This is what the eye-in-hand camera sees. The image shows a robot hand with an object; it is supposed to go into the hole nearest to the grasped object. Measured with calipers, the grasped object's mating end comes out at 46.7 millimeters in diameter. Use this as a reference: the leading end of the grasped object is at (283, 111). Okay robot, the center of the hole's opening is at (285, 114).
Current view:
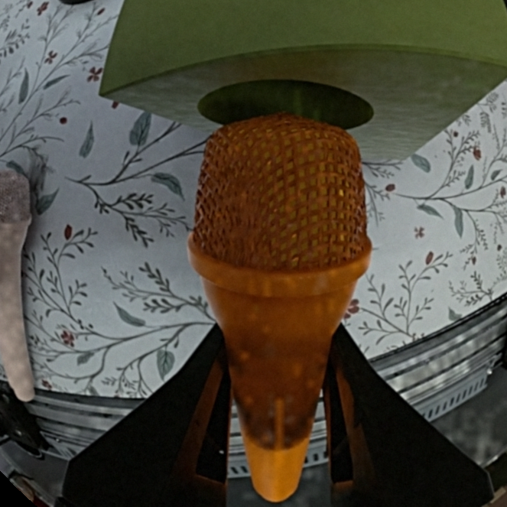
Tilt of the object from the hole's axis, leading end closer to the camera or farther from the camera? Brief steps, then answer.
Leading end at (283, 111)
50 mm back along its center line: (278, 289)
If it were straight, that would be at (276, 302)
The difference has a component of 10.6 px farther from the camera
At about 1.33 px/mm, that's 10.6 / 1.33 = 8.0 mm
Its back end leans asin(8.0 / 50) = 9° that way, so its leading end points closer to the camera
Answer: Closer
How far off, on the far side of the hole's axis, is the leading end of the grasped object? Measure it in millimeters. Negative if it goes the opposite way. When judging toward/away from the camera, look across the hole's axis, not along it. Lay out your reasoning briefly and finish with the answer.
Leading end at (283, 111), hole at (285, 114)
Gap along the axis ≈ 1.7 mm
Pushed straight in, it lands at (283, 105)
Its miss has a component of 9.4 px closer to the camera
Scale that way ≈ 1.09 px/mm
Offset = 9.4 / 1.09 = 8.6 mm
Answer: -8.6
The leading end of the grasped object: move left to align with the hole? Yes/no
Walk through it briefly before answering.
Leading end at (283, 111), hole at (285, 114)
Gap along the axis ≈ 1.7 mm
Pushed straight in, it lands at (283, 105)
Its miss has a component of 2.3 px left
Scale that way ≈ 3.67 px/mm
Offset = 2.3 / 3.67 = 0.6 mm
Answer: No
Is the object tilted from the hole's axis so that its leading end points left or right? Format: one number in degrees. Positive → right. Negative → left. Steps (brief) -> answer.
Leading end at (283, 111)
50 mm back along its center line: (278, 289)
If it were straight, that would be at (276, 302)
The difference has a component of 1.8 px right
At about 3.55 px/mm, that's 1.8 / 3.55 = 0.5 mm
Its back end leans asin(0.5 / 50) = 1° that way, so its leading end points left
Answer: -1
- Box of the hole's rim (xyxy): [197, 79, 373, 133]
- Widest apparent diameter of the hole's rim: 176 px
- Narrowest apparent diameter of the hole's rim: 54 px
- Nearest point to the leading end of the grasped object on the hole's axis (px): (285, 120)
